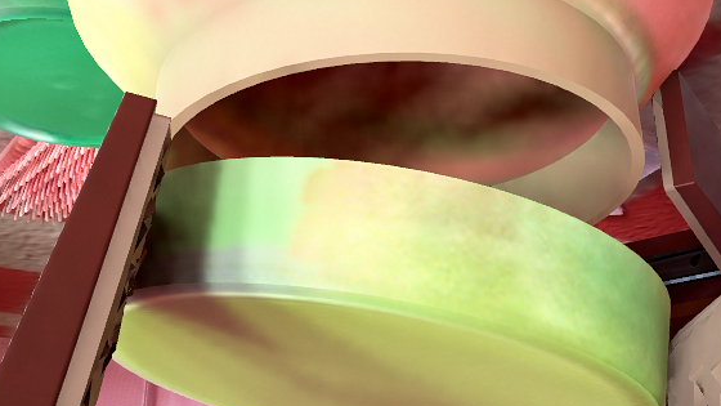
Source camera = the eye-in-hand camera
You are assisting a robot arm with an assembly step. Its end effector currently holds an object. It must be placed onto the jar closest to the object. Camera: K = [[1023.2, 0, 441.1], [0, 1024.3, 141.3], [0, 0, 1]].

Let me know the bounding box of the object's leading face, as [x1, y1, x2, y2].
[112, 157, 670, 369]

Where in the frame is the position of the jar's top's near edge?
[399, 51]

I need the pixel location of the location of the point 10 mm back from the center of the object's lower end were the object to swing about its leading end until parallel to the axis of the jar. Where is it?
[390, 349]

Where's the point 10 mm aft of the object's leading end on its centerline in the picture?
[378, 349]

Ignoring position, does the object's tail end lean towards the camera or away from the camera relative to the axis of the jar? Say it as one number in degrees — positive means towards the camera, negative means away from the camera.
0

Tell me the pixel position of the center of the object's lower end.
[389, 285]

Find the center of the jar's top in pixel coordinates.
[399, 184]

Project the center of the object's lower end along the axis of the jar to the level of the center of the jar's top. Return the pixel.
[388, 185]

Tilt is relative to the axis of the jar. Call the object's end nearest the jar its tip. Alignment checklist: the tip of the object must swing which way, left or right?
left

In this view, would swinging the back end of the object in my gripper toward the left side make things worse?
Yes

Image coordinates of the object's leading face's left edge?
[120, 245]

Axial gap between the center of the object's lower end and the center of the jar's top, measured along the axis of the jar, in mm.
17.0 mm

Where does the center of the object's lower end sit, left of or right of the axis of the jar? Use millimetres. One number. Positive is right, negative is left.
-1.9

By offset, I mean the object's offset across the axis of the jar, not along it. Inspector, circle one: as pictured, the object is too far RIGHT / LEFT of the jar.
Left

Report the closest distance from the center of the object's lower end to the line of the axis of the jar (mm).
1.9
